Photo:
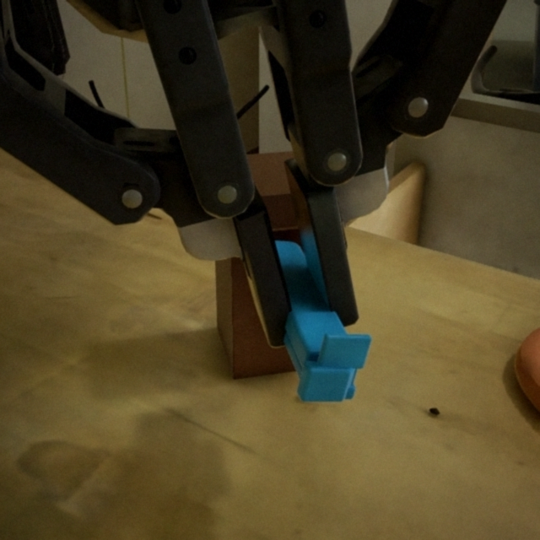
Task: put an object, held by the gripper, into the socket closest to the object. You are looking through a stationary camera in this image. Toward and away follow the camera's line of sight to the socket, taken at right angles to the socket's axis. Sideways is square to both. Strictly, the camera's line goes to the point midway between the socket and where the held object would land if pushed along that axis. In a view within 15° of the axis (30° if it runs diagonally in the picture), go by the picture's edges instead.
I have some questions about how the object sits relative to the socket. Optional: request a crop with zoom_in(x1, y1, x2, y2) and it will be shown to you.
zoom_in(210, 180, 380, 350)
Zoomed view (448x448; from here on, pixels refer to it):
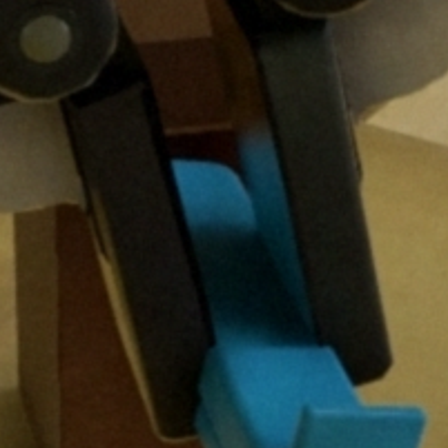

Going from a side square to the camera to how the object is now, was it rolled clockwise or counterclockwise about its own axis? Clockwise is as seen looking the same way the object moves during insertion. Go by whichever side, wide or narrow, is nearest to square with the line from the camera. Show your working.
Across its leading end, its midline runs from (115, 192) to (221, 198)
Square to the camera, that would run from (119, 219) to (219, 171)
So it's rolled about 33° clockwise
Answer: Clockwise

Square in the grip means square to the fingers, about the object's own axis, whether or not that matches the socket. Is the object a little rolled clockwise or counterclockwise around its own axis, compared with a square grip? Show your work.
Across its leading end, its midline runs from (115, 192) to (221, 198)
Square in the fingers, that would run from (116, 211) to (221, 179)
So it's rolled about 23° clockwise
Answer: Clockwise

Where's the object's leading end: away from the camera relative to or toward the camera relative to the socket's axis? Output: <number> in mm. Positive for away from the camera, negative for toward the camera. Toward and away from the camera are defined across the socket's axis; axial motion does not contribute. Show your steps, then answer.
Leading end at (169, 195), socket at (198, 171)
Gap along the axis ≈ 7.3 mm
Pushed straight in, it lands at (152, 163)
Its miss has a component of 28.4 px toward the camera
Scale that way ≈ 8.0 px/mm
Offset = 28.4 / 8.0 = 3.6 mm
Answer: -3.6

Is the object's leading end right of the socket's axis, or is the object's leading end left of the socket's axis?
Left

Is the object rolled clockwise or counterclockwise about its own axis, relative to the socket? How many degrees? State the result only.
Clockwise, 10°

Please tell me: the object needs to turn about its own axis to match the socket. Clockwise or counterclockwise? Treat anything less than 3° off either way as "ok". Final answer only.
Counterclockwise

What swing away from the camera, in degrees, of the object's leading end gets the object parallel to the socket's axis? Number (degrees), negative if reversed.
0

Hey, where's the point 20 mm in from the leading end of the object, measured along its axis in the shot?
(216, 293)

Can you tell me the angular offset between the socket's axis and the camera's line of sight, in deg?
31°

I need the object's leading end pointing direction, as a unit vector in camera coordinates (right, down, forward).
[-0.22, -0.49, 0.85]

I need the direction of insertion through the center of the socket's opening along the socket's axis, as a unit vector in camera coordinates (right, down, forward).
[-0.23, -0.49, 0.84]

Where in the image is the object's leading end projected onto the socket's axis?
(215, 203)

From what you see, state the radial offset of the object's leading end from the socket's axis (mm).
5.3 mm
